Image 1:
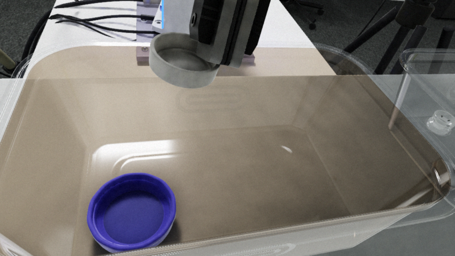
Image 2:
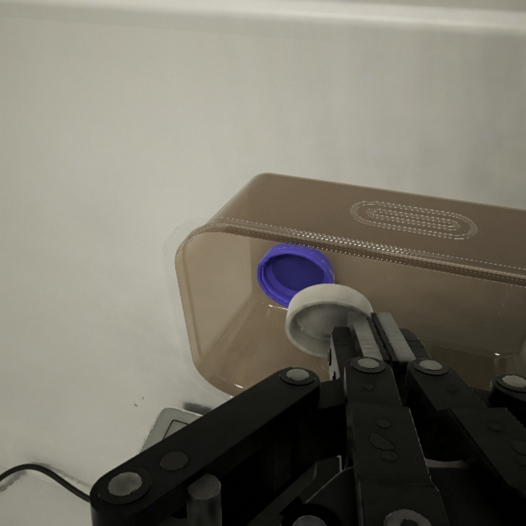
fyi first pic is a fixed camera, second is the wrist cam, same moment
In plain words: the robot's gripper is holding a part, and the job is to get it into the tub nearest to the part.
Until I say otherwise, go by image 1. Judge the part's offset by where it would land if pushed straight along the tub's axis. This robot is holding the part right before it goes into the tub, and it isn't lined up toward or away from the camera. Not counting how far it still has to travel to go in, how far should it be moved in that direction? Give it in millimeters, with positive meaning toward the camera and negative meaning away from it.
+21.4 mm

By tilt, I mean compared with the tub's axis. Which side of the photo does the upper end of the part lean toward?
The right.

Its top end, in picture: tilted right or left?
right
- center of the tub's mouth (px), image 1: [233, 110]
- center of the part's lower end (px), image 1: [183, 67]
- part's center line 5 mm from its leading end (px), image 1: [185, 58]
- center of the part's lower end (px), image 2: [329, 312]
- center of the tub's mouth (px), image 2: [372, 363]
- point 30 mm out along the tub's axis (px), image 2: [360, 430]
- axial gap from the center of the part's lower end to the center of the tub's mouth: 3.3 mm
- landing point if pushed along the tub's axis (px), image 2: [331, 306]
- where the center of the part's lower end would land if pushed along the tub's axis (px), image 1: [182, 73]

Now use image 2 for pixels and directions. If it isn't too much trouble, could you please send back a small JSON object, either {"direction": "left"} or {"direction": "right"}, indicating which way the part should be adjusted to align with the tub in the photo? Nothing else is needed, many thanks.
{"direction": "right"}
